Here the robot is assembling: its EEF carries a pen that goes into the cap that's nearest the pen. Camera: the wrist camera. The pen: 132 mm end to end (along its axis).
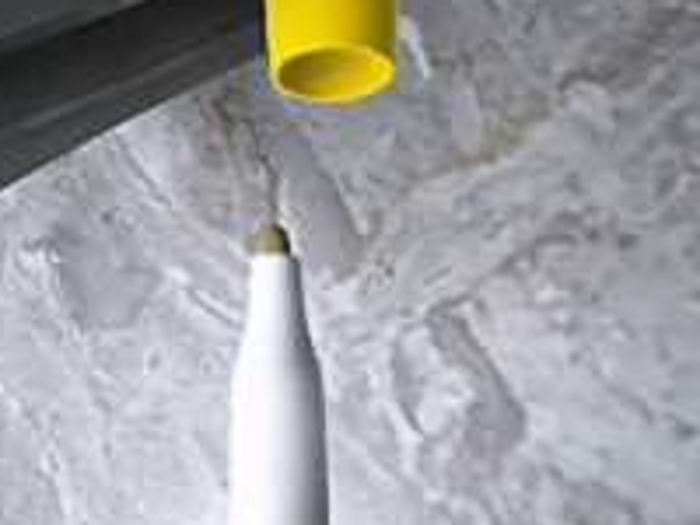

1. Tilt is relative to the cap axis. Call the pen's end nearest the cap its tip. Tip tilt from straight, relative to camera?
12.4° toward the camera.
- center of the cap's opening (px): (333, 75)
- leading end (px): (275, 223)
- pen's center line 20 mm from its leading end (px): (278, 460)
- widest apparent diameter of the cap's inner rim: 109 px
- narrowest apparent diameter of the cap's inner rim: 49 px
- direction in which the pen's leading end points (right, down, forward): [-0.01, -1.00, 0.03]
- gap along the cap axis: 13.7 mm
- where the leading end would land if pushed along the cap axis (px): (273, 76)
